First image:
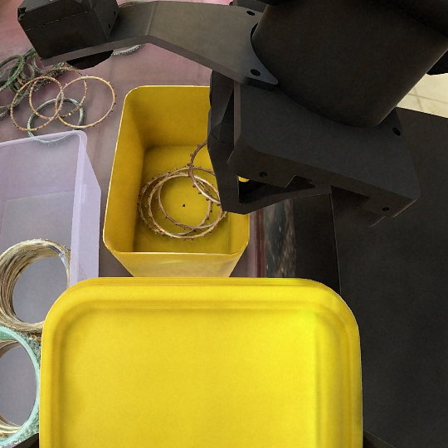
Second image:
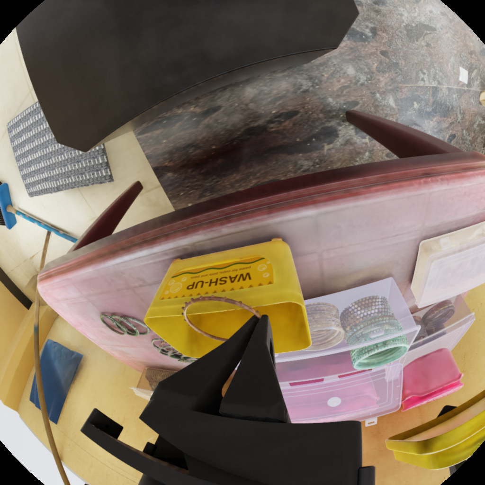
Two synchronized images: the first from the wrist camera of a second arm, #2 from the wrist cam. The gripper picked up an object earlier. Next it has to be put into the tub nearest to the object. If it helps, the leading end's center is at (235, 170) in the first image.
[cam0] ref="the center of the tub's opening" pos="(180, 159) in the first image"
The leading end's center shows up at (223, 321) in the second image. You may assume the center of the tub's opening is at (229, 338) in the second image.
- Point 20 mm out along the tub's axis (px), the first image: (179, 140)
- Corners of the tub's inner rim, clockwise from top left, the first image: (127, 87), (244, 89), (247, 256), (103, 252)
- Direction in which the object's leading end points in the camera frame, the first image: [-0.07, 0.29, 0.95]
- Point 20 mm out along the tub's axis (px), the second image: (227, 361)
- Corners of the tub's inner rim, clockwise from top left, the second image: (139, 317), (302, 297), (310, 347), (187, 357)
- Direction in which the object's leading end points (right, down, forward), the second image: [0.15, -0.61, 0.78]
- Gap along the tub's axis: 4.0 mm
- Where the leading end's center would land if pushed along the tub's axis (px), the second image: (224, 316)
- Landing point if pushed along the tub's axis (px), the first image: (235, 173)
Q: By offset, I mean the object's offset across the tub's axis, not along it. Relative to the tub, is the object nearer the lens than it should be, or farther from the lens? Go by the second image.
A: Nearer
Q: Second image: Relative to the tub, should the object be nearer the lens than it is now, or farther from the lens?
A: Farther
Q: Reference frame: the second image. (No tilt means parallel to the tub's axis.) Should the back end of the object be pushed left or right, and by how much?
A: Right, 6°
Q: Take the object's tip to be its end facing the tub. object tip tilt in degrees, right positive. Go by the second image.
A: 6
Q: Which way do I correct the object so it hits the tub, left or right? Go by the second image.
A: right
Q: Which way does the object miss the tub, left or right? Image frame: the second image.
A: left
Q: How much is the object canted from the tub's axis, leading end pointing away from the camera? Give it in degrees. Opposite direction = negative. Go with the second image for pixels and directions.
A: 0
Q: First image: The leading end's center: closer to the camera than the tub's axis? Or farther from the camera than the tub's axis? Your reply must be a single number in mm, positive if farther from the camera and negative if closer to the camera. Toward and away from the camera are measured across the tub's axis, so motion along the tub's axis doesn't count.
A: -8.5
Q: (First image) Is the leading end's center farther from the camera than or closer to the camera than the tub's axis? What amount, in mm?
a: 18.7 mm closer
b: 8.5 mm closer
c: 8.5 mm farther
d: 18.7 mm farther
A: b
